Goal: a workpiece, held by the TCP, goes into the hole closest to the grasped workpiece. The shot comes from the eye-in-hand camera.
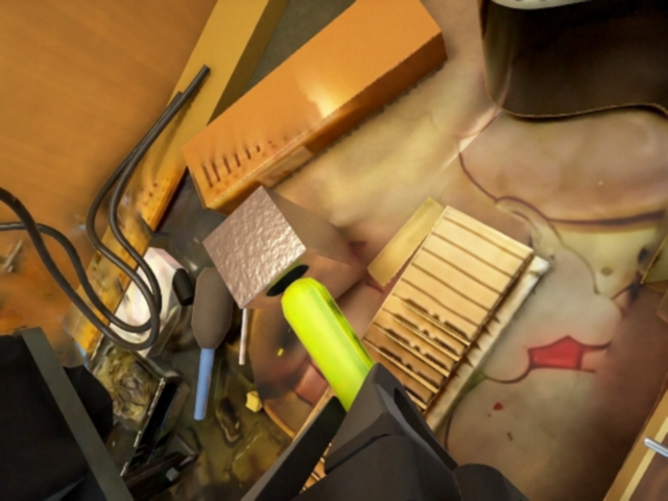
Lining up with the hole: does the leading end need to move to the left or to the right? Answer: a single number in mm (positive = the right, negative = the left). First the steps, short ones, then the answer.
Leading end at (294, 285), hole at (287, 281)
Gap along the axis ≈ 2.4 mm
Pushed straight in, it lands at (291, 281)
Its miss has a component of 3.2 px to the right
Scale that way ≈ 2.05 px/mm
Offset = 3.2 / 2.05 = 1.6 mm
Answer: -1.6
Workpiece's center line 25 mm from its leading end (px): (321, 326)
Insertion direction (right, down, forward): [-0.55, -0.76, 0.35]
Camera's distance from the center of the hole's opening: 18.5 cm
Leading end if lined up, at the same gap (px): (290, 284)
